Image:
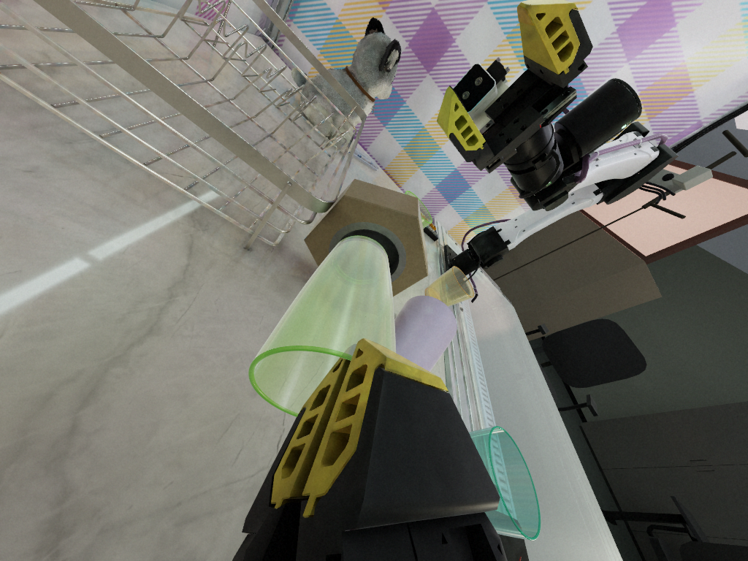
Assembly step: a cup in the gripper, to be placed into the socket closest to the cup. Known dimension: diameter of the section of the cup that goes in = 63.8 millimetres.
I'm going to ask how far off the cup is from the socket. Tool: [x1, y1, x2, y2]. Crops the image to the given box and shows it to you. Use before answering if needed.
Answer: [270, 180, 540, 450]
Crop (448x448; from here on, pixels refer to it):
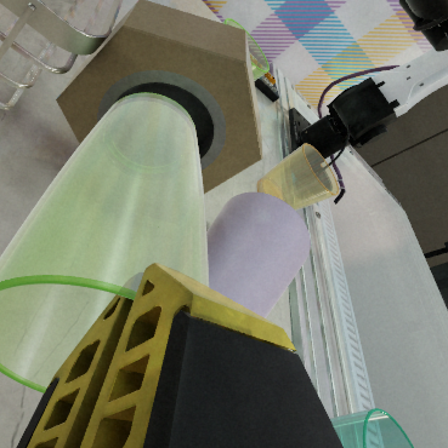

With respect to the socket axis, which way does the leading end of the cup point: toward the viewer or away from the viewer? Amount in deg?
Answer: away, 4°

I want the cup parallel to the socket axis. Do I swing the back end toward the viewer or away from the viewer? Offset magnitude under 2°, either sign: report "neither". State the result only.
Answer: away

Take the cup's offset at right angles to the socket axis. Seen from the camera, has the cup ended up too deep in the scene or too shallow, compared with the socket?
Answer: Too deep

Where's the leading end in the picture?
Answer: [150, 133]

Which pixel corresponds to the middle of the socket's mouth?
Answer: [160, 130]

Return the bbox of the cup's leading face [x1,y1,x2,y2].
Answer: [104, 91, 196, 170]

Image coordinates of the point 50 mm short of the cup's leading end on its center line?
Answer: [135, 185]

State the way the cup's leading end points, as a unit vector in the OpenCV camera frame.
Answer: [0.11, -0.61, 0.79]

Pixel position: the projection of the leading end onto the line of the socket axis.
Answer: [160, 131]

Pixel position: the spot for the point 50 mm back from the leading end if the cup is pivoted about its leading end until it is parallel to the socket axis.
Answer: [132, 188]
